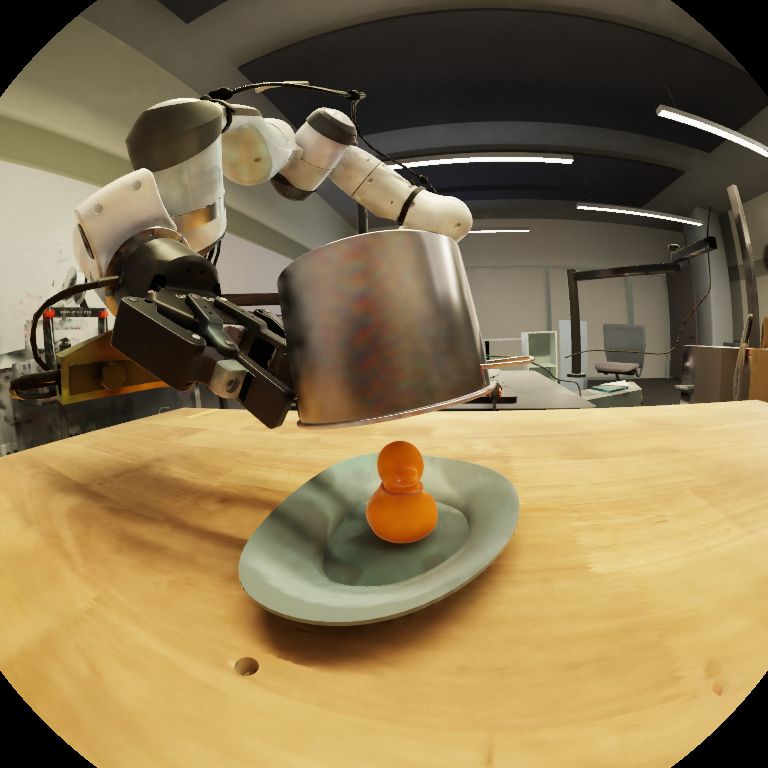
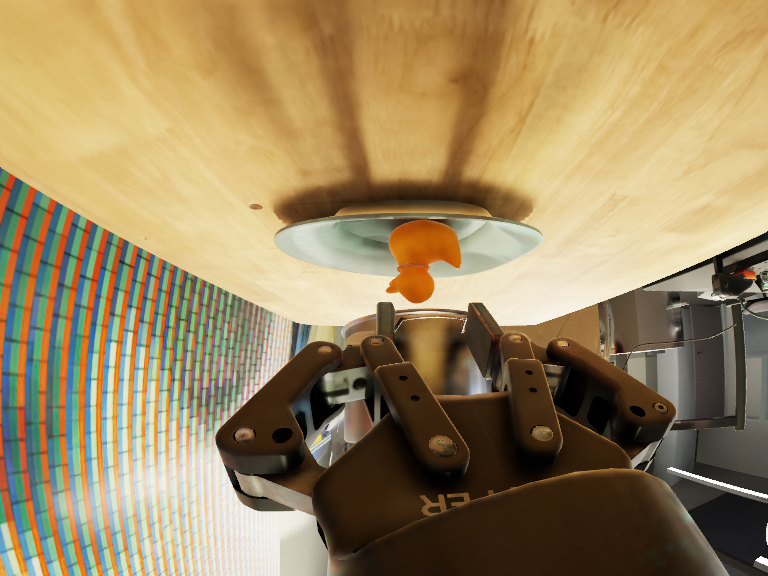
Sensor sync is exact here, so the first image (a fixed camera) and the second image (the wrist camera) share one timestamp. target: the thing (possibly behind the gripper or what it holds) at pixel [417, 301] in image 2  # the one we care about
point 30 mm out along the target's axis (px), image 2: (417, 347)
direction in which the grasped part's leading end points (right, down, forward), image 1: [0.20, 0.98, 0.04]
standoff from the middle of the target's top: 19.9 mm
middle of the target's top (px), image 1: (398, 443)
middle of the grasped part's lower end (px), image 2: (416, 332)
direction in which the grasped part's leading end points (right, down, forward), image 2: [-0.01, -0.92, 0.38]
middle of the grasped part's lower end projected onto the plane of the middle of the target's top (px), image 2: (416, 301)
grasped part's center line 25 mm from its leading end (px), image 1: (385, 353)
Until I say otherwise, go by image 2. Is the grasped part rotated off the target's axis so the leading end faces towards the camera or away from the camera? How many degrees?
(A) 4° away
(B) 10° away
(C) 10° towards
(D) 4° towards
B
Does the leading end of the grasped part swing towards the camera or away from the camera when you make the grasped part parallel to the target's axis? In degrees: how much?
10° towards
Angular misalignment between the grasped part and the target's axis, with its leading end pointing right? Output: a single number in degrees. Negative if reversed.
-2
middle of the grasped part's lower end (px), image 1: (396, 404)
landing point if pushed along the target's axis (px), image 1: (397, 444)
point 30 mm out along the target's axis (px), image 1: (396, 383)
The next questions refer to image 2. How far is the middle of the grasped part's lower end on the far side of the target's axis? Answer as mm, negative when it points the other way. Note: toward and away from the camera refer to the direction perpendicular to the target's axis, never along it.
-0.5
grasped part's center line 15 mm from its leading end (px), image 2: (417, 355)
